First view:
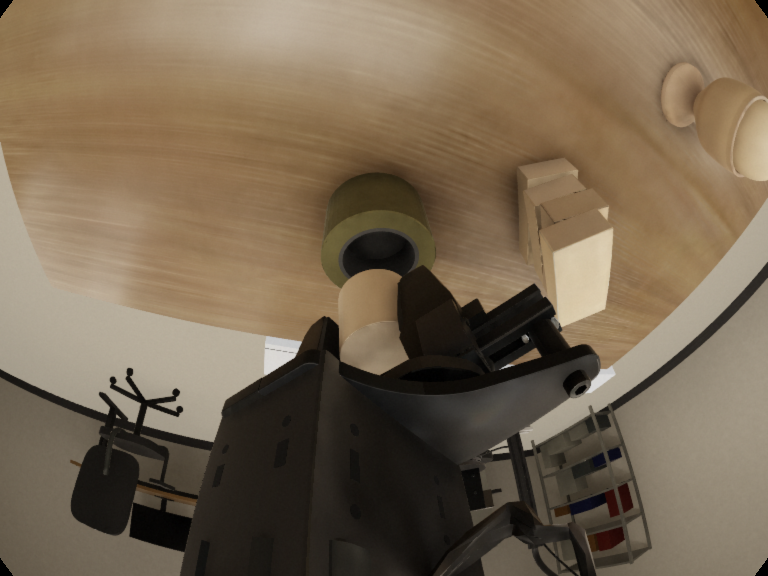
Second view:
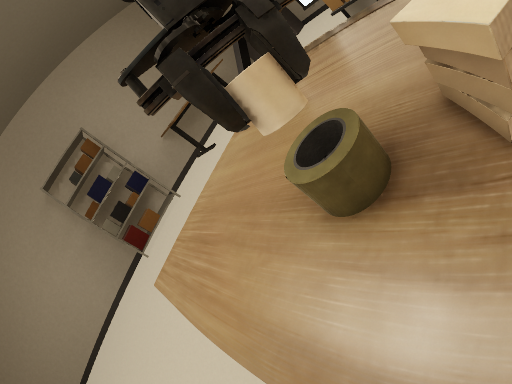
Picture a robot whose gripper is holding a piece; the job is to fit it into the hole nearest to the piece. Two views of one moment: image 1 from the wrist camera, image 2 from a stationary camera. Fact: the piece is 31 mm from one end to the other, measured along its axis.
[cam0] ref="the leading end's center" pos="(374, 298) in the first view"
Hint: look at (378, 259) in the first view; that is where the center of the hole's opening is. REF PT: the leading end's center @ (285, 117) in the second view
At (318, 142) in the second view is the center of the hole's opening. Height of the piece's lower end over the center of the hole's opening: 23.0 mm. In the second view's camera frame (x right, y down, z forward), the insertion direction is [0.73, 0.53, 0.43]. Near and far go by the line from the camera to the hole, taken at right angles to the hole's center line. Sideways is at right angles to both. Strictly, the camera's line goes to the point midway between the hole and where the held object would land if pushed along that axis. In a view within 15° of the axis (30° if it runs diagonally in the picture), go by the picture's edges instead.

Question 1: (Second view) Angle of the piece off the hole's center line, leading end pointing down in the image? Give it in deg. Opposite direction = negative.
8
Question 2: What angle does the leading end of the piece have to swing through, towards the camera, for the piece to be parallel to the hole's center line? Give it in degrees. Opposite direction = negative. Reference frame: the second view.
-9
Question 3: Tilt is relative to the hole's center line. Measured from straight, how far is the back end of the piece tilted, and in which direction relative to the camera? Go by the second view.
9°, away from the camera
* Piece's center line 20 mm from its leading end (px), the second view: (259, 87)
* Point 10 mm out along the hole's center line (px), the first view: (380, 275)
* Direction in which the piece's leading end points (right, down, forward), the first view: [-0.12, -0.57, 0.82]
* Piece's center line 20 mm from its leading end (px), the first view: (379, 332)
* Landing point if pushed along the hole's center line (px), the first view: (372, 260)
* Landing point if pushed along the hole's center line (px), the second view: (314, 145)
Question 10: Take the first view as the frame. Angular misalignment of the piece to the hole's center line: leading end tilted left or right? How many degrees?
3 degrees left
